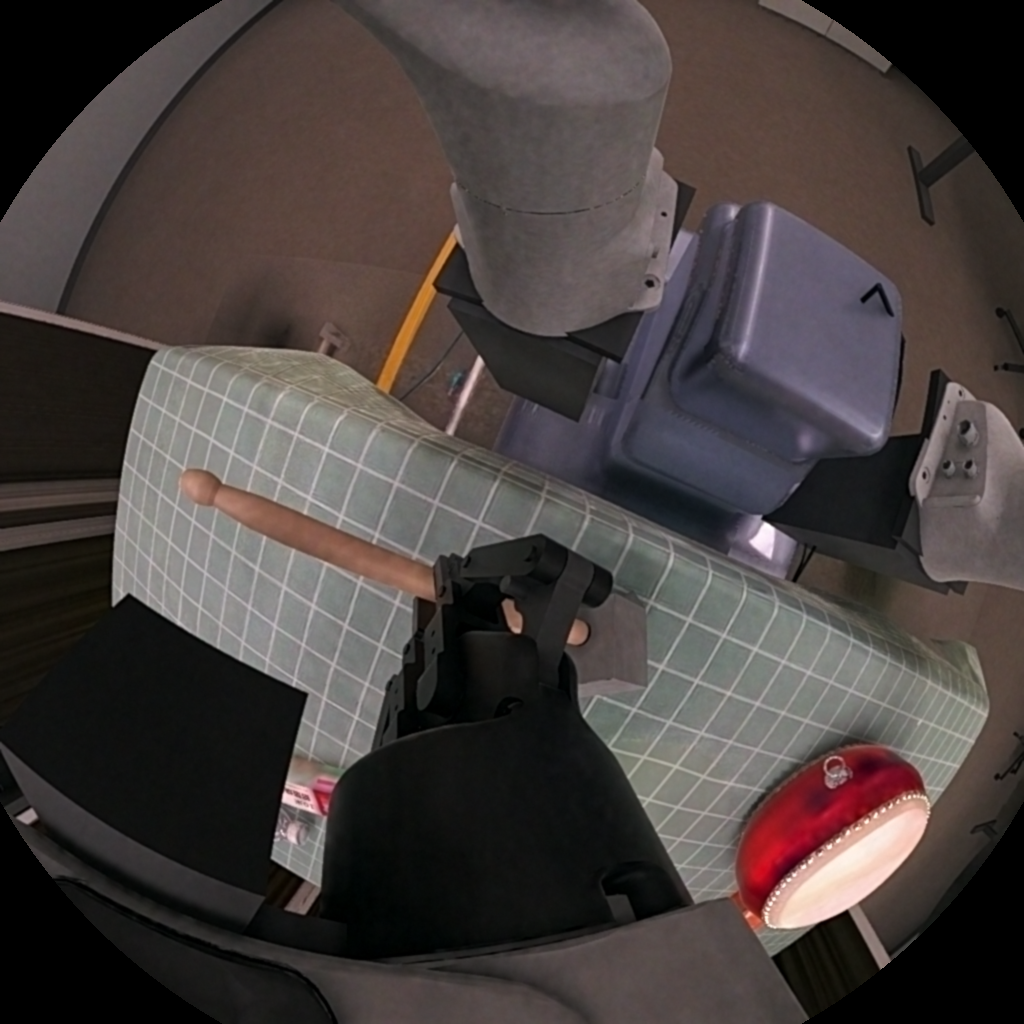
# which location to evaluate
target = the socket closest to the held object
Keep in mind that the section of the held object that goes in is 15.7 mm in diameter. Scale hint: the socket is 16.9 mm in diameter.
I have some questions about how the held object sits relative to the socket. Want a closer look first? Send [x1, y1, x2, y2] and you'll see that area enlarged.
[540, 590, 640, 690]
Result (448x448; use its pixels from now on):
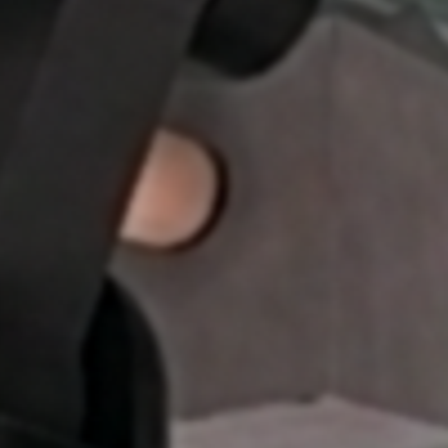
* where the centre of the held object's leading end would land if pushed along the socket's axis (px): [193, 199]
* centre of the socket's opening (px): [184, 195]
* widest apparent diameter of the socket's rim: 116 px
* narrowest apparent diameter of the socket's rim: 82 px
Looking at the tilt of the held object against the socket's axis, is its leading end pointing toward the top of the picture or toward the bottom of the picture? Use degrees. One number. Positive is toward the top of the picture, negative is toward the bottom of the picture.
3
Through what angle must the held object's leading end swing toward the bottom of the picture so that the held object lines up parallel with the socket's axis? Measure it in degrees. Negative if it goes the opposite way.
3
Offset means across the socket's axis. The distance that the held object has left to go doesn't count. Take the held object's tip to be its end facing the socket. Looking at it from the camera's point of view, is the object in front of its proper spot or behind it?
front
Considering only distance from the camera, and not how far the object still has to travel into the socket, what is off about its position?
It is too close to the camera
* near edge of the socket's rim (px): [224, 210]
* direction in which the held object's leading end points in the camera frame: [0.76, 0.39, 0.52]
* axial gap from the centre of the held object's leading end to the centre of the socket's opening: 2.1 mm
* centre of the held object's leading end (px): [183, 195]
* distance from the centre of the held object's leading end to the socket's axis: 1.8 mm
